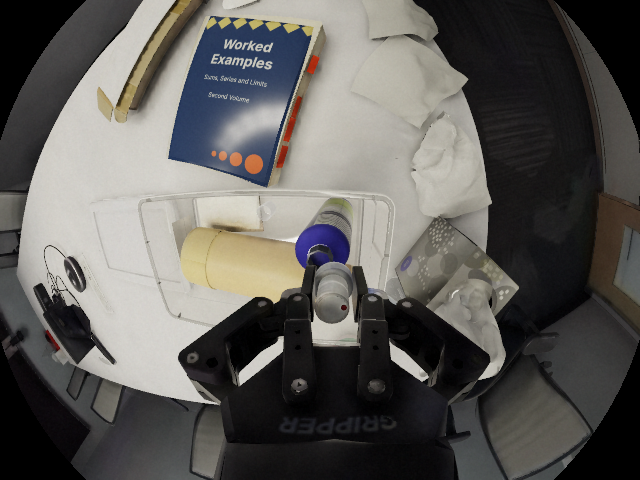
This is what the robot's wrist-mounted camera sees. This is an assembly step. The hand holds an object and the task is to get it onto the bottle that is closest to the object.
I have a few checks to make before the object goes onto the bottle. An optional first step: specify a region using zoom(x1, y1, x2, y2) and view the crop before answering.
zoom(280, 230, 400, 350)
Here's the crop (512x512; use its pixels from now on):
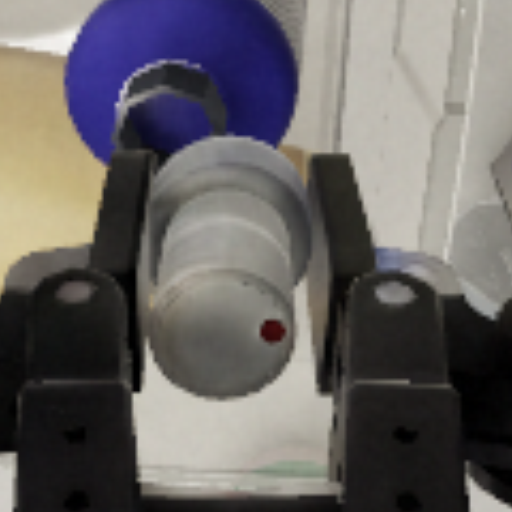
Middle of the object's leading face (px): (228, 214)
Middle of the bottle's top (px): (167, 137)
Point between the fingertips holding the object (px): (228, 201)
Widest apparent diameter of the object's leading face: 164 px
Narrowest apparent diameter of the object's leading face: 153 px
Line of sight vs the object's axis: 19°
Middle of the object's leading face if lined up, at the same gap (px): (150, 214)
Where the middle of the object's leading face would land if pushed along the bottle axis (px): (234, 136)
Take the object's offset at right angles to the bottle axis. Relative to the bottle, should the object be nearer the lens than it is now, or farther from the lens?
Farther
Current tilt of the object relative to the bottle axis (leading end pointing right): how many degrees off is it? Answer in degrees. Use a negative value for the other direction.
-2
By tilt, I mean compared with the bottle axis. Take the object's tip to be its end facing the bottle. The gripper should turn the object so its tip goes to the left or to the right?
So the tip goes to the right.
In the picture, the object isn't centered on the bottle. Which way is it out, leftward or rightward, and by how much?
Rightward, 13.1 mm
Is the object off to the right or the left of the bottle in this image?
The right
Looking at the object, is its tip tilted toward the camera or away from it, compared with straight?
away
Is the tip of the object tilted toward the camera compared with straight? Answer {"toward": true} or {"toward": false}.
{"toward": false}
